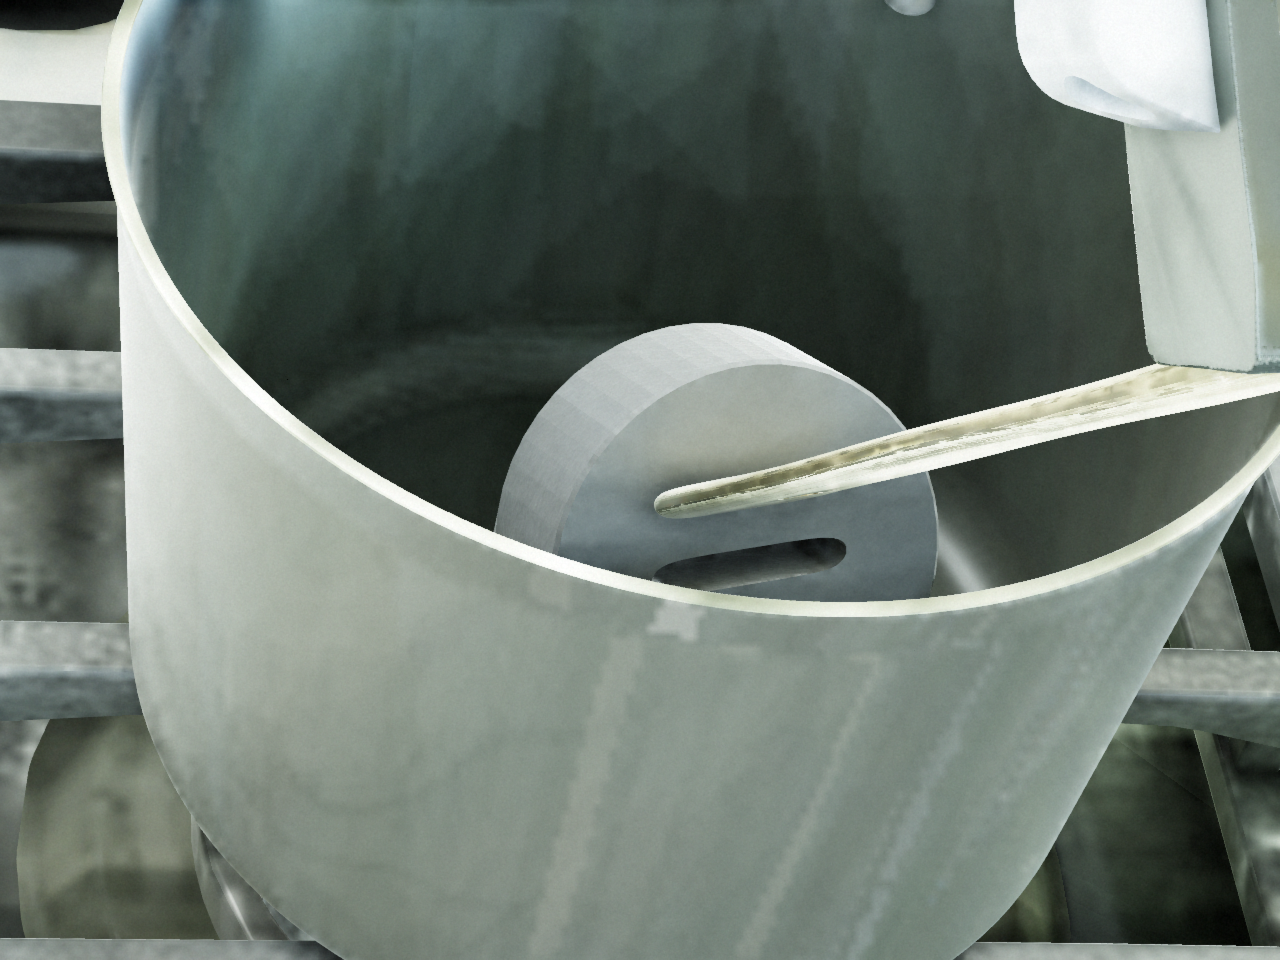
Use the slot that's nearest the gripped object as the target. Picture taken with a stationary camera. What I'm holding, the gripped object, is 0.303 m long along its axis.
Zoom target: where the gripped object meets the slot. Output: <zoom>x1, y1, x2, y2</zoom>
<zoom>280, 230, 1010, 960</zoom>
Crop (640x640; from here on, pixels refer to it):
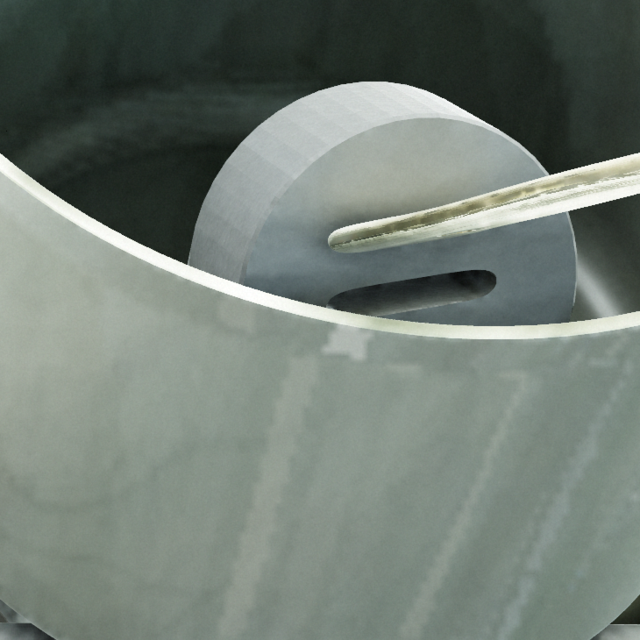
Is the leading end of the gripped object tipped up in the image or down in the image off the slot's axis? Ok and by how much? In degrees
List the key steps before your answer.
Leading end at x=405, y=231
50 mm back along its center line: x=537, y=190
If it were straight, that would be at x=543, y=324
The difference has a component of 126.1 px up in the image
At about 6.69 px/mm, that's 126.1 / 6.69 = 18.8 mm
Its tail end leans asin(18.8 / 50) = 22° that way, so its leading end points down in the image
So: down, 22 deg
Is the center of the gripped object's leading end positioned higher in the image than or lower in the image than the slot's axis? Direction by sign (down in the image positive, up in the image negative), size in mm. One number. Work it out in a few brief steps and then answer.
Leading end at x=405, y=231, slot at x=411, y=294
Gap along the axis ≈ 3.4 mm
Pushed straight in, it lands at x=397, y=225
Its miss has a component of 71.1 px up in the image
Scale that way ≈ 6.03 px/mm
Offset = 71.1 / 6.03 = 11.8 mm
So: -11.8
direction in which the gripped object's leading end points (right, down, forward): [-0.35, 0.12, 0.93]
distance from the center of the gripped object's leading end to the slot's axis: 12.1 mm
